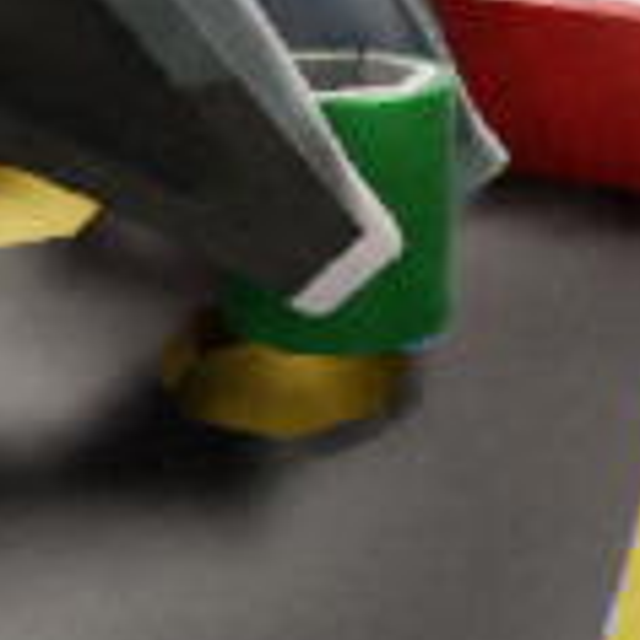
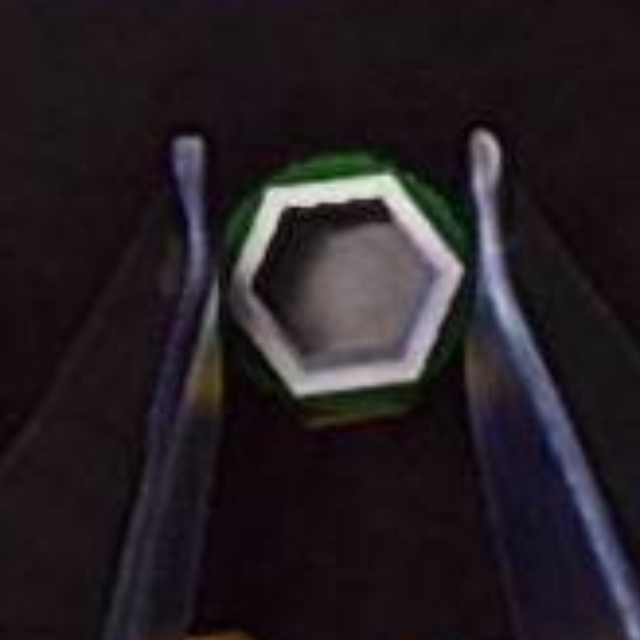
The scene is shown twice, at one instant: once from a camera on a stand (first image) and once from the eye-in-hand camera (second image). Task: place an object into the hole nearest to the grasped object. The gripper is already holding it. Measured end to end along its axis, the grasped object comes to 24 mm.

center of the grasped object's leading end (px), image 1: [337, 312]
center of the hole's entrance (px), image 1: [282, 357]
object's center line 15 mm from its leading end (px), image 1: [336, 165]
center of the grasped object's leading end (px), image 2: [332, 255]
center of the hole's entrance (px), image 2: [341, 304]
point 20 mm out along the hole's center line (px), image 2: [389, 313]
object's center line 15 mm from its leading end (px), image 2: [338, 273]
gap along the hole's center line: 6 mm
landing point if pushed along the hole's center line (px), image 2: [320, 255]
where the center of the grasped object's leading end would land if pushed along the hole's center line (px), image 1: [337, 360]

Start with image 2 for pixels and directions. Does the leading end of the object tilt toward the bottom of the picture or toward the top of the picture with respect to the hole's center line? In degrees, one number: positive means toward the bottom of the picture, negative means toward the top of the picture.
-5

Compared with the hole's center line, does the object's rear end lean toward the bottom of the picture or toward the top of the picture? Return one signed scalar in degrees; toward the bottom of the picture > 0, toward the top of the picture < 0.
5

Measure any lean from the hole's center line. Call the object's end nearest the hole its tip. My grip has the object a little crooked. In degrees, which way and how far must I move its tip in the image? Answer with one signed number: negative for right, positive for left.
9°

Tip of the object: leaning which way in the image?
Right

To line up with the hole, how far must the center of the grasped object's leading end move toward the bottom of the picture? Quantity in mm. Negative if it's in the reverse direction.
5

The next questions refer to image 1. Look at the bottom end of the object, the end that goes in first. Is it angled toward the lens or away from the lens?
toward
